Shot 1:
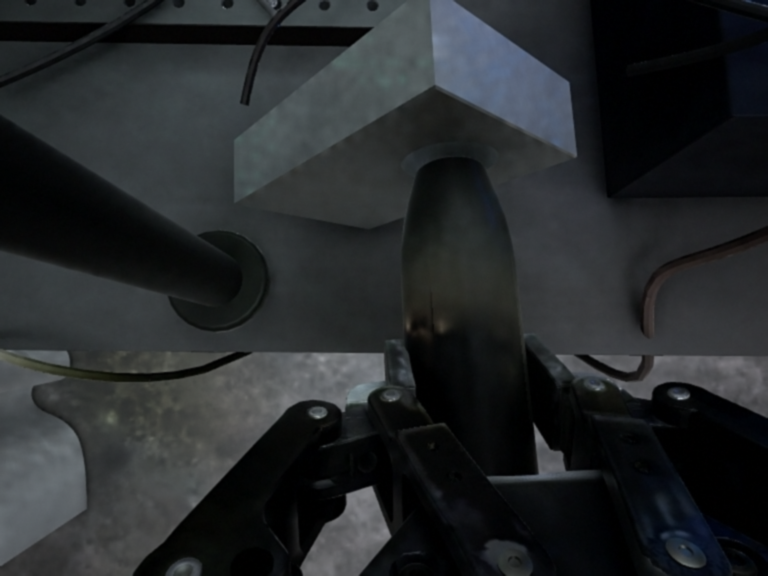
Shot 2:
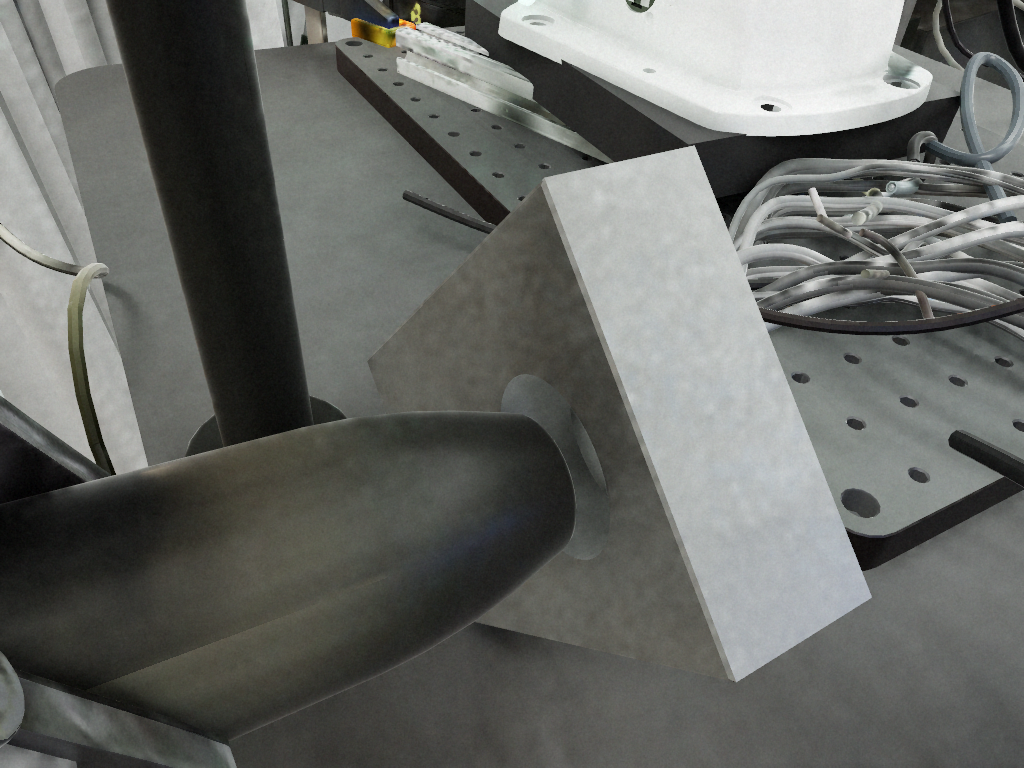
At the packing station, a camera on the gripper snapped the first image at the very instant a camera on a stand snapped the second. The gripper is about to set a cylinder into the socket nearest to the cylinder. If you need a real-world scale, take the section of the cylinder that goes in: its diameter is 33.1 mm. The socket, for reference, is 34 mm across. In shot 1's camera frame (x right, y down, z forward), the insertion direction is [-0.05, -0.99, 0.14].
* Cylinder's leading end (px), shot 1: (449, 170)
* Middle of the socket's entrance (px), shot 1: (449, 162)
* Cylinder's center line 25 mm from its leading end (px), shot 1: (454, 236)
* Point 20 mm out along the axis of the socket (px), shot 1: (452, 217)
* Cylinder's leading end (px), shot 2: (539, 480)
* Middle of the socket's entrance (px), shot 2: (550, 467)
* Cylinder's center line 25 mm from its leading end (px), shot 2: (408, 525)
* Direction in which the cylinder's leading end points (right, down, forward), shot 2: [0.85, -0.22, 0.48]
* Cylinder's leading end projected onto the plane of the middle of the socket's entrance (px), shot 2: (550, 476)
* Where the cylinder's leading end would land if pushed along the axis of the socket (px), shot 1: (449, 164)

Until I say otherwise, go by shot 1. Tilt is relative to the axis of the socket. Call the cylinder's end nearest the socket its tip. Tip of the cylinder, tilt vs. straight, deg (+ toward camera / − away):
-5°

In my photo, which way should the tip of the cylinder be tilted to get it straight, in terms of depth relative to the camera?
Toward the camera

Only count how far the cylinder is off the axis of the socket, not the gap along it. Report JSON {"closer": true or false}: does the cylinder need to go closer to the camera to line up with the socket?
{"closer": true}

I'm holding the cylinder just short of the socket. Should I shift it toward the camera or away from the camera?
I should shift it toward the camera.
